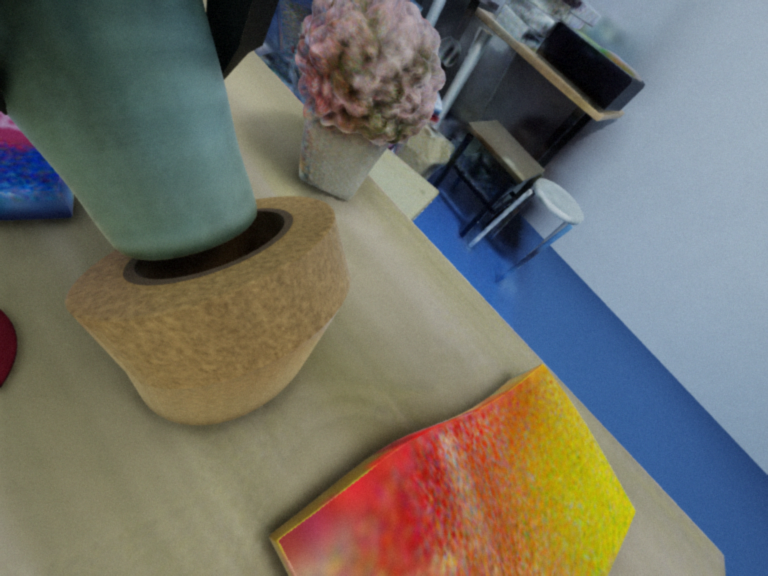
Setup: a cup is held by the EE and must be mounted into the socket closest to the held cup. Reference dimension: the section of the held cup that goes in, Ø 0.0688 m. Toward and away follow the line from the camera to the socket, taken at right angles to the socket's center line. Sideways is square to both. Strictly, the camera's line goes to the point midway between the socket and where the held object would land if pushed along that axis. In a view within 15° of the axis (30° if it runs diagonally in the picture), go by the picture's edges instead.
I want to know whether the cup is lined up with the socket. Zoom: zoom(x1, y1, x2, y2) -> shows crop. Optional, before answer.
zoom(0, 0, 460, 460)
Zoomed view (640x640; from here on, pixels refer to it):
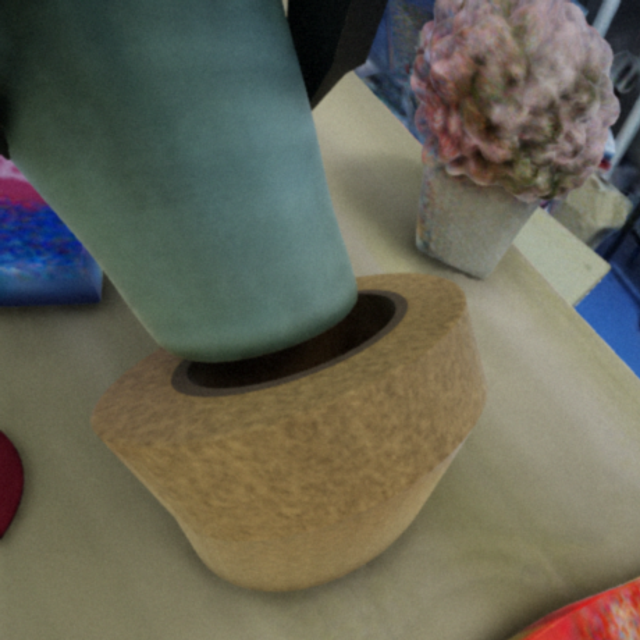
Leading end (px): (271, 320)
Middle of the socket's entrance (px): (298, 333)
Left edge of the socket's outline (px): (186, 373)
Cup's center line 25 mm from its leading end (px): (238, 253)
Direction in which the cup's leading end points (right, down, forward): [0.09, 0.80, 0.59]
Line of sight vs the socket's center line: 72.4 degrees
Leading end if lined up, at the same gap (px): (294, 326)
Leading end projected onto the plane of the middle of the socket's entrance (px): (274, 327)
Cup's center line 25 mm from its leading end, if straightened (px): (234, 253)

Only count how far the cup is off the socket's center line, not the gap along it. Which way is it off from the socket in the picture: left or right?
Left

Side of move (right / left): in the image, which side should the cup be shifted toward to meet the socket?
Right

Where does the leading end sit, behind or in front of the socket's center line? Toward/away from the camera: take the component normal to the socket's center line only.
Behind

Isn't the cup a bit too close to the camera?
No

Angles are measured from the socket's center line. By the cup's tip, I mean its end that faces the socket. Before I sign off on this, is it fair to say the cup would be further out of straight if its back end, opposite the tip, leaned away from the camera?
No

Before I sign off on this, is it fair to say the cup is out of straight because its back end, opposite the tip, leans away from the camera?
No

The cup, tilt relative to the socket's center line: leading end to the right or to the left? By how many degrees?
2.4 degrees left

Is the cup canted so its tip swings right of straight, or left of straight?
Left
